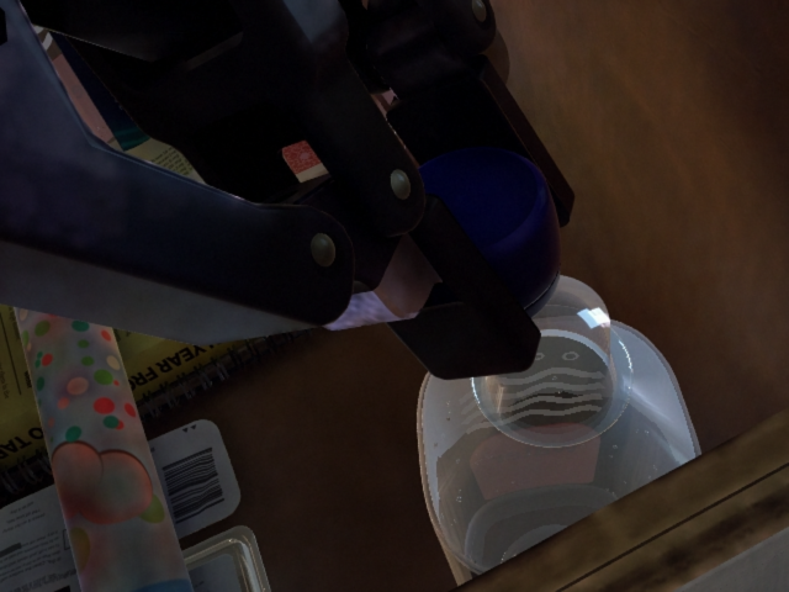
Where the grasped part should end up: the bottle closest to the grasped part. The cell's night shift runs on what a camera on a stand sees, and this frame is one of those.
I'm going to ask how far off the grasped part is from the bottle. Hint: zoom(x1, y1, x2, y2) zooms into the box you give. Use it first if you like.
zoom(360, 110, 760, 510)
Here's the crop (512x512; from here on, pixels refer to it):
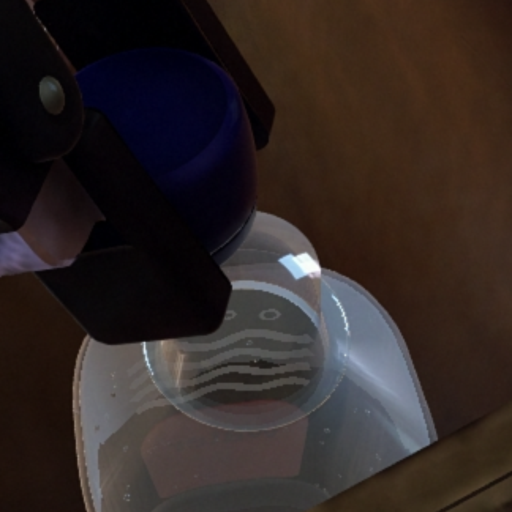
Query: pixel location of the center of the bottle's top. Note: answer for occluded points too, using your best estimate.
(241, 272)
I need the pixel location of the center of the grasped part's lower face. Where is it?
(161, 215)
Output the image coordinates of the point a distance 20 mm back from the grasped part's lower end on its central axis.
(135, 122)
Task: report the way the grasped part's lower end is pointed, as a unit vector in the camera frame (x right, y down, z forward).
[0.27, 0.62, 0.74]
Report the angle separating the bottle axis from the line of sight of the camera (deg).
33°
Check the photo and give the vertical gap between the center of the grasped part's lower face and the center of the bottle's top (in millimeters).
4 mm
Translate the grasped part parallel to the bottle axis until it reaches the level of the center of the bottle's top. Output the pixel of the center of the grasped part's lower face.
(163, 230)
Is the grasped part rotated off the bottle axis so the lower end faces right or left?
right
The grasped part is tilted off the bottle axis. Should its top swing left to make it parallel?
no
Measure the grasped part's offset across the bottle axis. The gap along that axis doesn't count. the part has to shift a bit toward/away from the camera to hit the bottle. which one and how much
toward, 9 mm
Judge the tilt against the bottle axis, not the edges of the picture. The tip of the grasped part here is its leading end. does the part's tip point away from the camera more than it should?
no
